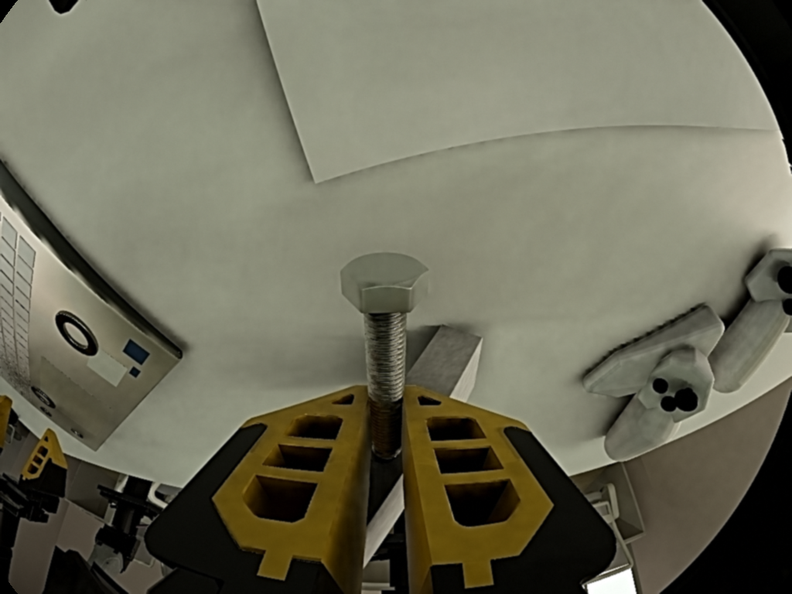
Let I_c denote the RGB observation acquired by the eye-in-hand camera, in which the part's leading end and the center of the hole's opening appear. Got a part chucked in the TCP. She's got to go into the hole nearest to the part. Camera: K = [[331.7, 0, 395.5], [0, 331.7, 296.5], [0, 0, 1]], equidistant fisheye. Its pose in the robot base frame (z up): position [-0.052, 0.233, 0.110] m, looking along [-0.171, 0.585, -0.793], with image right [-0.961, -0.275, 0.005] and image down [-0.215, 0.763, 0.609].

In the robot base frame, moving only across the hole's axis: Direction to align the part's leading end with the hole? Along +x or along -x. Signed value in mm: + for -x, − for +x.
-2

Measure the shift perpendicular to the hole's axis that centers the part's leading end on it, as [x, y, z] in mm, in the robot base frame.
[1.5, 0.5, -2.0]

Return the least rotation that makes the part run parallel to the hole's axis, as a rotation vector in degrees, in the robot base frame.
[-7, -3, 4]

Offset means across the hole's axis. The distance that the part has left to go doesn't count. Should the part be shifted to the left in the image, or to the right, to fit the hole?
It should be shifted to the left.

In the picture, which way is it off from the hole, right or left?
right

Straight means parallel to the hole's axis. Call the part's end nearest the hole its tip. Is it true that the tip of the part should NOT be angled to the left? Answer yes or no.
yes

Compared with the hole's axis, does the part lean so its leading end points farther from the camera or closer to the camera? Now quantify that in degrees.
Closer, 7°

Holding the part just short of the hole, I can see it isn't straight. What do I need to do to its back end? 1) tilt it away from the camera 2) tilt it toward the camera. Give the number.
2

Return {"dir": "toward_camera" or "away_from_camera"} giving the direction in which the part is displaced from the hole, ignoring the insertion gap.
{"dir": "toward_camera"}

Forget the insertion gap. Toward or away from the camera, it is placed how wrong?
Too much toward the camera

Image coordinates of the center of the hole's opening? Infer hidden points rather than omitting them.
(383, 449)

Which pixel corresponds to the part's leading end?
(387, 448)

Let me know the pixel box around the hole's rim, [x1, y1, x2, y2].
[367, 435, 399, 463]

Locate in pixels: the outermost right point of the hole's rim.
(399, 446)

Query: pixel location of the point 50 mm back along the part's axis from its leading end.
(385, 314)

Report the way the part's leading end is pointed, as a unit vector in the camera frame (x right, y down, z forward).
[-0.01, 0.87, 0.50]

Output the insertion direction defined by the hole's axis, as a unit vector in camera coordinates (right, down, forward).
[0.06, 0.79, 0.61]

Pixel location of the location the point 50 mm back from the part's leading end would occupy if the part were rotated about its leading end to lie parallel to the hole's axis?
(368, 335)
